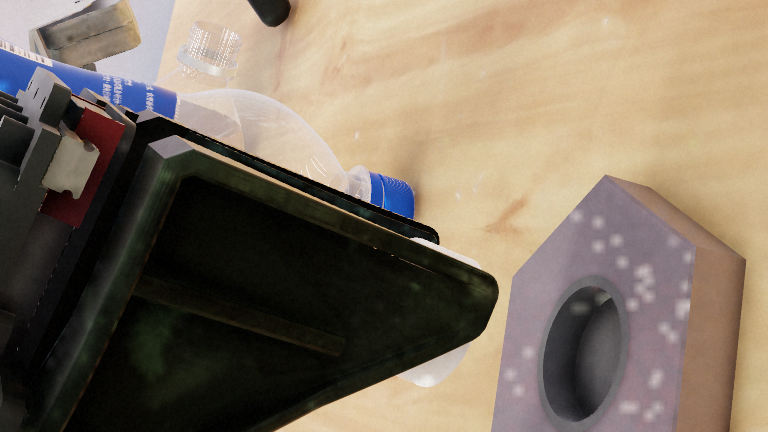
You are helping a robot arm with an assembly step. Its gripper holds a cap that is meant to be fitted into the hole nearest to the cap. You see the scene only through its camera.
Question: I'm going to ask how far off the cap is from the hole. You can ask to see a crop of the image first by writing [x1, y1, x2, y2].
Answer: [370, 92, 710, 432]
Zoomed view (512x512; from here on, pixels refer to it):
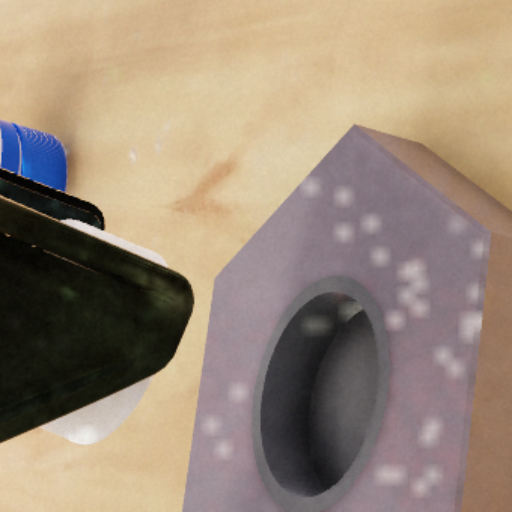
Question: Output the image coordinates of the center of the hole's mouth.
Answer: [316, 393]
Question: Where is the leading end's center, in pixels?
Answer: [114, 346]
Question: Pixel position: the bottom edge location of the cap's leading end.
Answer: [78, 443]
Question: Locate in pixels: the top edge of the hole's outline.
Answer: [337, 292]
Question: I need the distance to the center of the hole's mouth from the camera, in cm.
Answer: 28.3 cm
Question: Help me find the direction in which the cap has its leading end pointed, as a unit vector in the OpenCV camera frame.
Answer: [0.85, 0.37, 0.37]
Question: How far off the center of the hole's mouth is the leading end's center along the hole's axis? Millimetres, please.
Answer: 32 mm
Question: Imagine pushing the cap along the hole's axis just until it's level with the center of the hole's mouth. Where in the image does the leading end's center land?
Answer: [299, 387]
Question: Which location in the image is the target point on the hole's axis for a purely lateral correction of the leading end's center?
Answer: [129, 352]
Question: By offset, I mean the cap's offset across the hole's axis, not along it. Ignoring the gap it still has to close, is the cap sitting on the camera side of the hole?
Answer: No
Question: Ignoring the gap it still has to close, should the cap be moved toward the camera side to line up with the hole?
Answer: Yes
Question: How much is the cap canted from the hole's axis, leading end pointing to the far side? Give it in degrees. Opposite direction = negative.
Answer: +1
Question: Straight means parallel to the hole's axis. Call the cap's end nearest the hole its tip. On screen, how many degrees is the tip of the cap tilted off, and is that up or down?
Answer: 9°, down
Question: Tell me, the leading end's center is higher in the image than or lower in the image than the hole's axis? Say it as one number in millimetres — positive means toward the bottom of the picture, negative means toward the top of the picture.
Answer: 0
